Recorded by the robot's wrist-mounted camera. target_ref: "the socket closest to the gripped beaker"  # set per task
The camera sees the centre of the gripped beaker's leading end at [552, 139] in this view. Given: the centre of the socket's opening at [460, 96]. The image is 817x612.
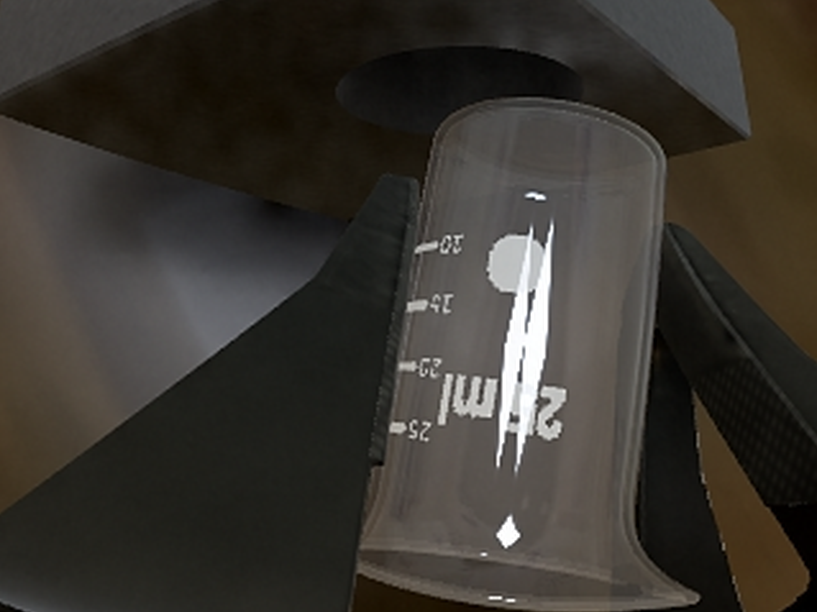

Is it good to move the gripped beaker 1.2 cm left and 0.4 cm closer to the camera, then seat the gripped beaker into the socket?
Not yet. Tilt the gripped beaker's tail end 11° right and 5° farther from the camera, pivoting on its leading end. Then make that move, and push it straight in.
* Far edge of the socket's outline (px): [467, 135]
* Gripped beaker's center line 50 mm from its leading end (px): [500, 507]
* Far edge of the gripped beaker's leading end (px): [547, 176]
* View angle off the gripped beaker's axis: 68°
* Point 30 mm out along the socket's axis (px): [466, 319]
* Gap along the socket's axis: 0.5 cm
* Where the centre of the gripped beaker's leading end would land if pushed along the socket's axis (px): [550, 104]
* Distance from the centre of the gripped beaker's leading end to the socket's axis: 1.3 cm
